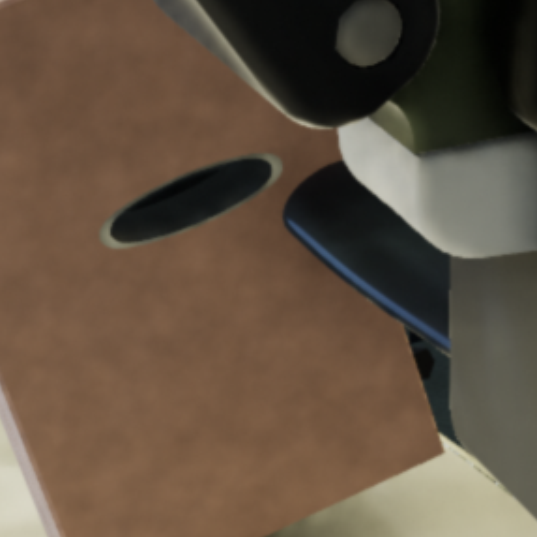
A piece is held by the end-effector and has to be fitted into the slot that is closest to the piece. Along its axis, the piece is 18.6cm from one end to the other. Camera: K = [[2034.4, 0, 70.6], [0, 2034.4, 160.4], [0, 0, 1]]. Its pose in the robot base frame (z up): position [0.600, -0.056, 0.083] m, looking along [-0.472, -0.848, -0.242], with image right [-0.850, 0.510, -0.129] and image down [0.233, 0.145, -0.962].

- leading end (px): (330, 172)
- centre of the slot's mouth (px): (191, 200)
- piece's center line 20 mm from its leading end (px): (402, 225)
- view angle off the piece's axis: 30°
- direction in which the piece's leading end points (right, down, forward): [-0.28, -0.29, 0.91]
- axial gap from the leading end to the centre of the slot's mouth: 17 mm
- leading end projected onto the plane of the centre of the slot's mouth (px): (280, 143)
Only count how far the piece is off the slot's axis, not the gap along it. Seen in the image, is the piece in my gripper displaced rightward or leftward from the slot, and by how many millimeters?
Rightward, 12 mm
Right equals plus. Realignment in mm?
-12 mm
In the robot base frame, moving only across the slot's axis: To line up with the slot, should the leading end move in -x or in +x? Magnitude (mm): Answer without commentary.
12 mm +x
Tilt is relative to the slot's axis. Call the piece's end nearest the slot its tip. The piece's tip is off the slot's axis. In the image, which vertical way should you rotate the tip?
Down
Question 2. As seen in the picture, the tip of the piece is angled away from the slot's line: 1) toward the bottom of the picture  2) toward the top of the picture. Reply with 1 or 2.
2
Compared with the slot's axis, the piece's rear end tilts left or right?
right
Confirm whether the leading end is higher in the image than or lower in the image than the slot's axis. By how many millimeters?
7 mm higher
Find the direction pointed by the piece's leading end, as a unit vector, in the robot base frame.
[-0.26, -0.96, 0.10]
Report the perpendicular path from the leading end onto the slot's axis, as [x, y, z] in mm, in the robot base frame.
[12.1, -3.6, -5.1]
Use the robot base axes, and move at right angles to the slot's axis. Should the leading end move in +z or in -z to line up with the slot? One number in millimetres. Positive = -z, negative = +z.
5
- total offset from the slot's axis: 14 mm
